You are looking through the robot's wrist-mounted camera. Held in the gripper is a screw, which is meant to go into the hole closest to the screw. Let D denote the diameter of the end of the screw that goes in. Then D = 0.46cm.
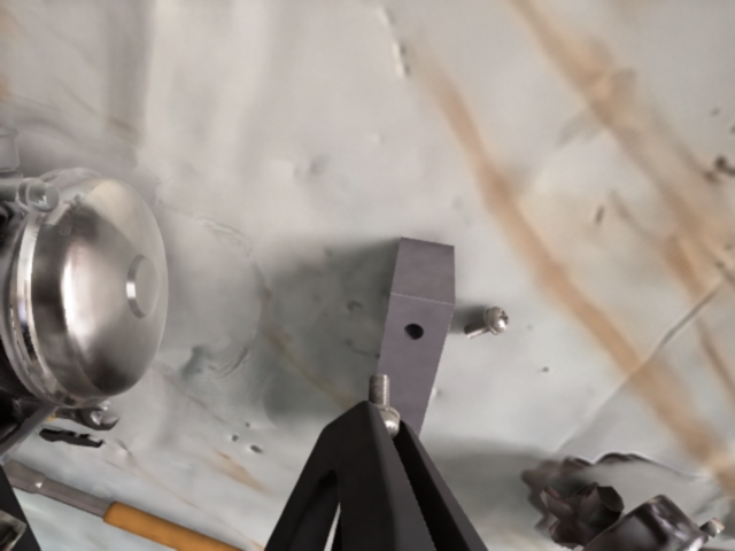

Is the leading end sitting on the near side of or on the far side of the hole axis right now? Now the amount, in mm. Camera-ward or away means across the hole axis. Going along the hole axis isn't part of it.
1.4 mm to the near side
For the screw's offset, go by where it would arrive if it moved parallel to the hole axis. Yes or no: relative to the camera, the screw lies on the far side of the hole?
No
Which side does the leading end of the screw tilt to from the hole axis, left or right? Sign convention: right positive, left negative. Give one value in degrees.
-6
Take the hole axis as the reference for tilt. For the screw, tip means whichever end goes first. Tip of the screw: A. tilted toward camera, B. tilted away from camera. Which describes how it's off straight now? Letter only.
A
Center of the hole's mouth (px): x=413, y=331
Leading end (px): x=379, y=378
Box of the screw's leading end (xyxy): [369, 372, 389, 385]
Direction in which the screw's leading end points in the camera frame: [0.04, -0.63, 0.77]
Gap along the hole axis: 20.5 mm
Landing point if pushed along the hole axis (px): x=388, y=324
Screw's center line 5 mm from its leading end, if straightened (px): x=376, y=394
